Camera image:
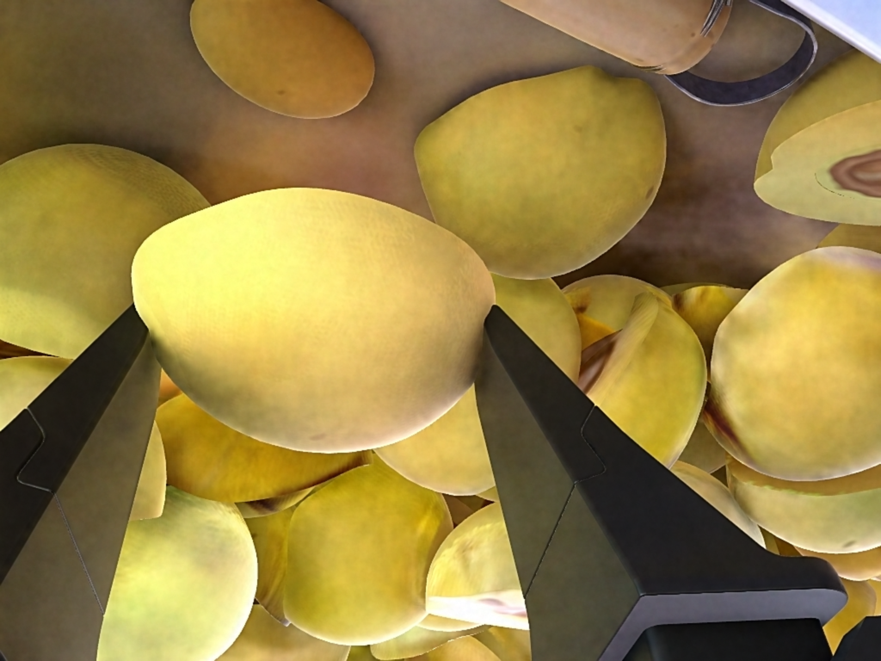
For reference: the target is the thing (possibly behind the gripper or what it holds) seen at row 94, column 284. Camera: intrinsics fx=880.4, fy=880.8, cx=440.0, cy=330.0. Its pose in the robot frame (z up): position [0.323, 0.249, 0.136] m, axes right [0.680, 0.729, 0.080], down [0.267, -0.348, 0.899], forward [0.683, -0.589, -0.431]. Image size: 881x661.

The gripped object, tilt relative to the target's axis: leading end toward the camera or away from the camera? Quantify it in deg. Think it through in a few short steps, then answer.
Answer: Leading end at (322, 297)
20 mm back along its center line: (326, 391)
If it were straight, that would be at (325, 395)
The difference has a component of 3.3 px toward the camera
At about 2.09 px/mm, that's 3.3 / 2.09 = 1.6 mm
Its rear end leans asin(1.6 / 20) = 5° that way, so its leading end points away from the camera
Final answer: 5° away
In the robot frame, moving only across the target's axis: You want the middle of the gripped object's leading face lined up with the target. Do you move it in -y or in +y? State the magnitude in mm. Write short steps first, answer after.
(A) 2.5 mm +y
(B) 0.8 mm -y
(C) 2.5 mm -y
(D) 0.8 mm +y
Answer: Move right ≈ -6.8 mm, along [0.77, 0.64, 0.00]
Move away from the camera ≈ -6.7 mm, along [0.64, -0.77, 0.00]
y: -6.8 × 0.64 + -6.7 × -0.77 = 0.8 mm
Final answer: D
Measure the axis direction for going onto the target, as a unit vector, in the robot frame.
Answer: [0.00, 0.00, -1.00]
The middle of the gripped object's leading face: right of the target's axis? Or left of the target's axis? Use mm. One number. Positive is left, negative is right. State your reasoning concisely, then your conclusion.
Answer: Leading end at (322, 297), target at (284, 94)
Gap along the axis ≈ 43.2 mm
Pushed straight on, it lands at (318, 116)
Its miss has a component of 33.0 px right
Scale that way ≈ 4.89 px/mm
Offset = 33.0 / 4.89 = 6.7 mm
Final answer: -6.7
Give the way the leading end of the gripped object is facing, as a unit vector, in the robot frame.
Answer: [0.05, -0.06, -1.00]
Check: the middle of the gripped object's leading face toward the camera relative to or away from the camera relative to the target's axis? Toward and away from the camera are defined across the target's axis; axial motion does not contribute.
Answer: Away
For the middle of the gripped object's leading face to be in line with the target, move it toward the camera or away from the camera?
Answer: Toward
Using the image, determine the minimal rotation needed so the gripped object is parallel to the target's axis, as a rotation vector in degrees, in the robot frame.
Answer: [4, 3, 0]
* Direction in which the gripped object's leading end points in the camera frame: [-0.09, -0.86, 0.50]
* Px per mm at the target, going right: 5.0
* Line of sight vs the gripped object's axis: 57°
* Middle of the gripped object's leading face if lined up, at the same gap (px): (285, 280)
